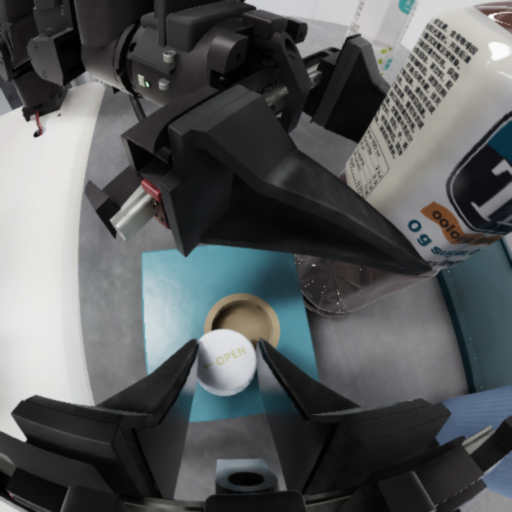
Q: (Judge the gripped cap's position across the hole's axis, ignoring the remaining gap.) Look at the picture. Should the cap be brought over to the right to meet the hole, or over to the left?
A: right

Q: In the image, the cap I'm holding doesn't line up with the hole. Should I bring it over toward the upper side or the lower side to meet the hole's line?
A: upper

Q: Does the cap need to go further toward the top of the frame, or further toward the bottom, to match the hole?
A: Further toward the top

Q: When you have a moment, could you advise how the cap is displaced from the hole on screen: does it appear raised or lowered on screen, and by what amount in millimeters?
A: Lowered, 20.3 mm

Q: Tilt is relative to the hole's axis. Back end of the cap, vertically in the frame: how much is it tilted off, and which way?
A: 16°, up
